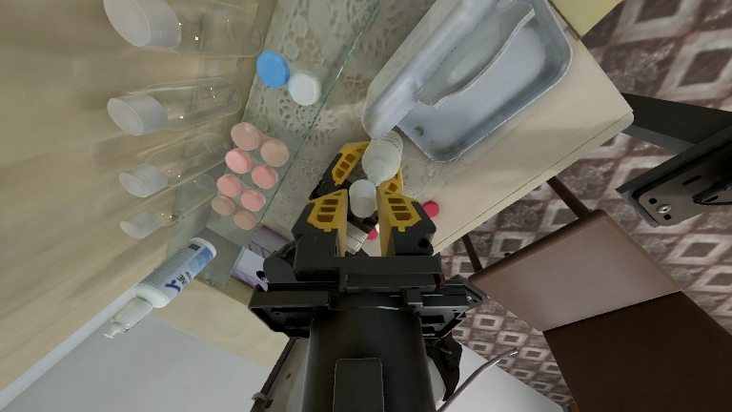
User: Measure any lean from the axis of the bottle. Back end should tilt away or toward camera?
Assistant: away
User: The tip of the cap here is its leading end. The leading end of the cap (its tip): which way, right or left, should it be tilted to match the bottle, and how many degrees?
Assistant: Right, 9.8°
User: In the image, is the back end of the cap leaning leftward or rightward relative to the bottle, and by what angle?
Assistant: Rightward, 9.8°
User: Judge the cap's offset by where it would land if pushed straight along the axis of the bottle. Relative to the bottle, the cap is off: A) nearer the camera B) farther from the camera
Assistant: B
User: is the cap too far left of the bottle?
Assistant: yes
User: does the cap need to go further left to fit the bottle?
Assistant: no
